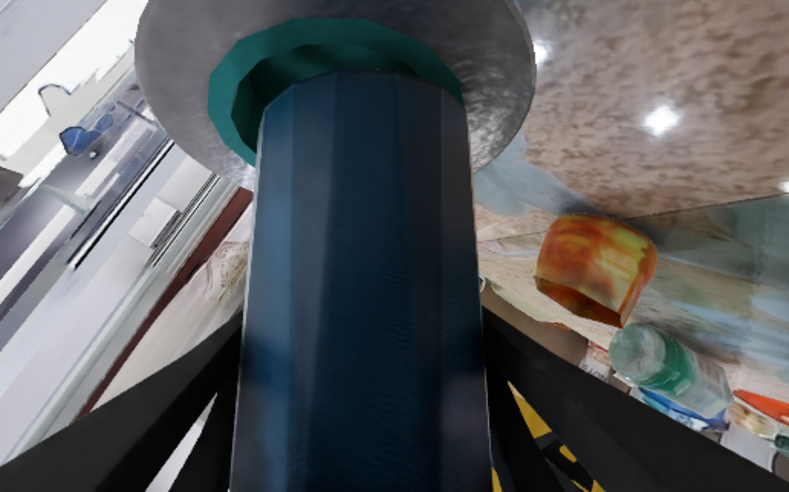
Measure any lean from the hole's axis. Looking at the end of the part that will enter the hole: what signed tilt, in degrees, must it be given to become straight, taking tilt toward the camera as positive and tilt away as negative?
-4°

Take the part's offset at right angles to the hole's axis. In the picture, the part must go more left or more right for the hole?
More left
